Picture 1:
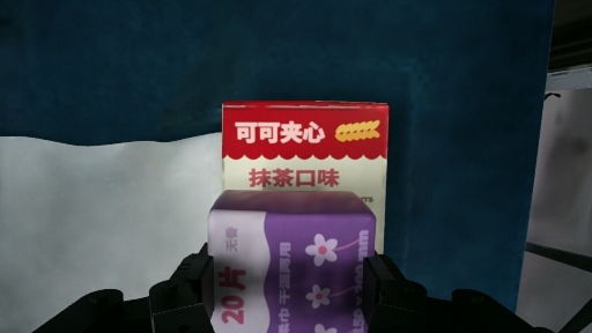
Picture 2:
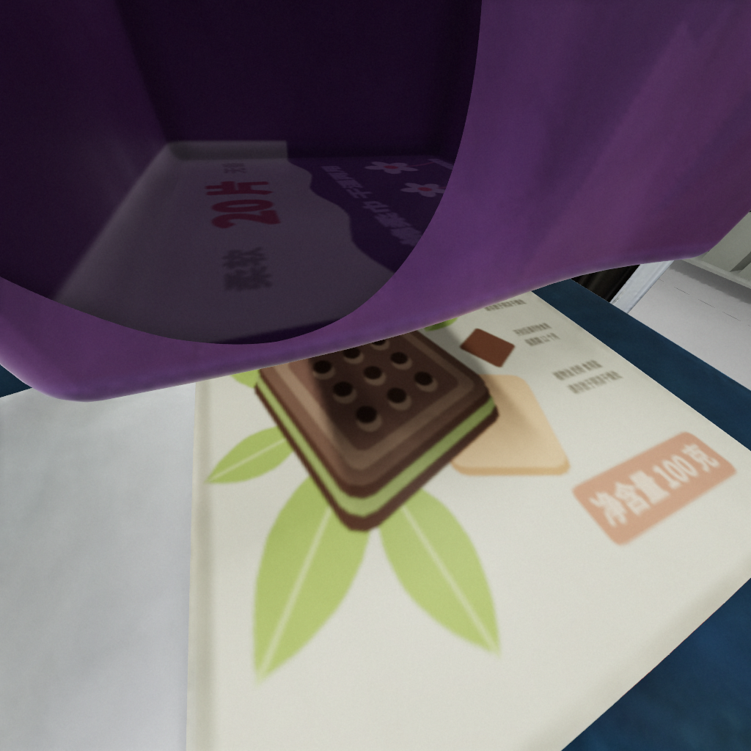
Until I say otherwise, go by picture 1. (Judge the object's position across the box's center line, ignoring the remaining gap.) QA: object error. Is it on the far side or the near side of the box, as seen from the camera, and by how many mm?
Far side, 5 mm
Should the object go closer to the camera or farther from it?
Closer
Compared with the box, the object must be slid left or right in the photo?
Right
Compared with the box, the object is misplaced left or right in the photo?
Left
